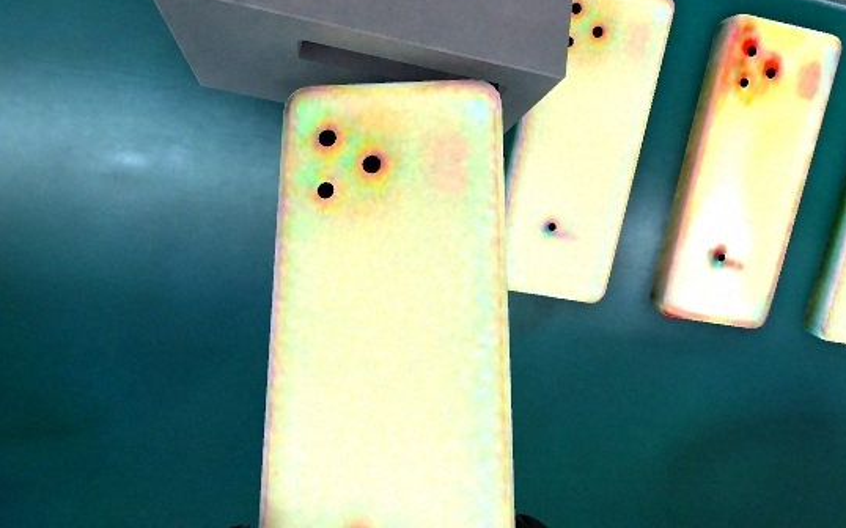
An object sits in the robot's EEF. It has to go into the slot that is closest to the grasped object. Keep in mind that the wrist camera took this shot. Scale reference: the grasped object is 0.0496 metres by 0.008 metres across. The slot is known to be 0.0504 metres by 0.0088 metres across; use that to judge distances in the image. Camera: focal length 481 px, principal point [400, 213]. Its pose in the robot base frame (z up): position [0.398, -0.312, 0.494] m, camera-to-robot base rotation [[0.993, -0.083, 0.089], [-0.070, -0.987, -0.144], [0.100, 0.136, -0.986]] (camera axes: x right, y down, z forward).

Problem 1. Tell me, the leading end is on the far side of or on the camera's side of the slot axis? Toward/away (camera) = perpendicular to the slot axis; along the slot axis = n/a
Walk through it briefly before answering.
Leading end at [391, 87], slot at [403, 72]
Gap along the axis ≈ 5.5 mm
Pushed straight in, it lands at [395, 66]
Its miss has a component of 4.3 px towards the camera
Scale that way ≈ 2.08 px/mm
Offset = 4.3 / 2.08 = 2.1 mm
So: camera's side
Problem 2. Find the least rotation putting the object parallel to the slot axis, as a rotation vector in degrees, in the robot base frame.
[0, -3, -8]
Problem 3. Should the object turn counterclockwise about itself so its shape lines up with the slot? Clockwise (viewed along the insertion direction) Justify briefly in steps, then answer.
Across its leading end, its midline runs from [297, 91] to [490, 83]
Matched to the slot, that would run from [292, 79] to [485, 95]
So it's rolled about 16° counterclockwise
So: no
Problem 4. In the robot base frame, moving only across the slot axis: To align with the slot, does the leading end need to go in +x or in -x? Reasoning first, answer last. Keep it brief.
Move right ≈ 2.1 mm, along [0.97, -0.24, 0.07]
Move away from the camera ≈ 2.1 mm, along [-0.01, -0.32, -0.95]
x: 2.1 × 0.97 + 2.1 × -0.01 = 2.0 mm
So: +x
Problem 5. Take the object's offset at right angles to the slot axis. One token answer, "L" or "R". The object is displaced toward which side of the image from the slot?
L
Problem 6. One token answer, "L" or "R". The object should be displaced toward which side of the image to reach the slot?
R
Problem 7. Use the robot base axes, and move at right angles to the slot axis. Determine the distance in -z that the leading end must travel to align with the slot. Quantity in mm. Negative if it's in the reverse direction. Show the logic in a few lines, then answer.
Move right ≈ 2.1 mm, along [0.97, -0.24, 0.07]
Move away from the camera ≈ 2.1 mm, along [-0.01, -0.32, -0.95]
z: 2.1 × 0.07 + 2.1 × -0.95 = -1.8 mm
So: 1.8
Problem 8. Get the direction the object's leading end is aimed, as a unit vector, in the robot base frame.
[0.11, 0.94, -0.32]
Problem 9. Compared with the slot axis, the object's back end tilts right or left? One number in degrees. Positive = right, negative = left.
8
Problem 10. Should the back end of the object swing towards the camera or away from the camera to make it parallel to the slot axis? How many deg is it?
0 degrees
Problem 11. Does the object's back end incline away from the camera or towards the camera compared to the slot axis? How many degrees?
0 degrees
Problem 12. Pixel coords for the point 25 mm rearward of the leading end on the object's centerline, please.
[390, 192]
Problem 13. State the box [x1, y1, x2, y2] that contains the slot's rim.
[296, 38, 509, 101]
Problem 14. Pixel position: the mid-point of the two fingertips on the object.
[382, 512]
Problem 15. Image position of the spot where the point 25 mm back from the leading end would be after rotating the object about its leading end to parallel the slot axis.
[374, 190]
